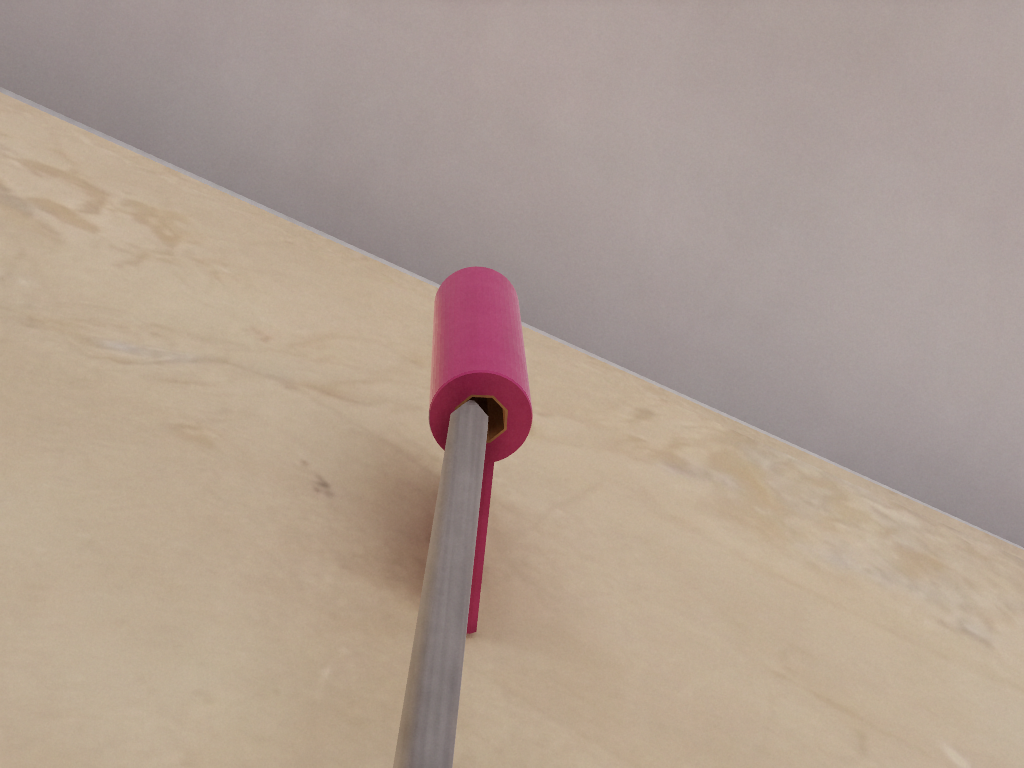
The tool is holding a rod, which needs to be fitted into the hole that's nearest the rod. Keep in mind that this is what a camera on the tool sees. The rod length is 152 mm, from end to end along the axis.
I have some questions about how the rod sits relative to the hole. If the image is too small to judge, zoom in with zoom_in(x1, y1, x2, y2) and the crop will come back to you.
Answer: zoom_in(380, 340, 580, 540)
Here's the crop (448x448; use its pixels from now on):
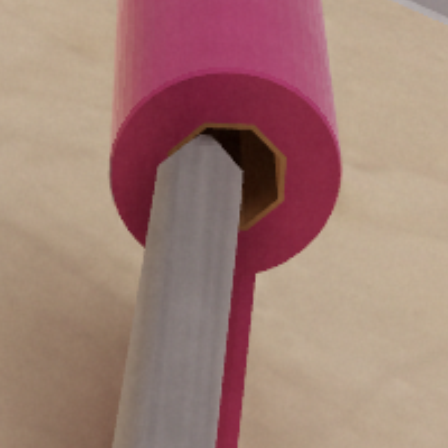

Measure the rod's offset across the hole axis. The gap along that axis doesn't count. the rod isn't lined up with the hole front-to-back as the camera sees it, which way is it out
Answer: forward, toward the camera

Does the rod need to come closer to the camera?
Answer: No.

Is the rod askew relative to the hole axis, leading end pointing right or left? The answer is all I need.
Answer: right

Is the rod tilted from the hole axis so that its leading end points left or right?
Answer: right

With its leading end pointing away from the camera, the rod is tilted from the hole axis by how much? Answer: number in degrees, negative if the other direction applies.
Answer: -2.2

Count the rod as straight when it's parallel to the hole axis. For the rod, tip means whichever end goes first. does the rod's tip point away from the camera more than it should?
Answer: no
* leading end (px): (205, 143)
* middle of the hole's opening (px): (225, 177)
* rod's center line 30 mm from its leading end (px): (174, 369)
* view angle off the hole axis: 26.8°
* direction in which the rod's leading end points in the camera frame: [0.03, -0.46, 0.89]
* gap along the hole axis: 0.3 cm
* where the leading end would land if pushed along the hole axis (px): (204, 124)
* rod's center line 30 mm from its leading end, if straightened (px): (209, 353)
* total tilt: 4.8°
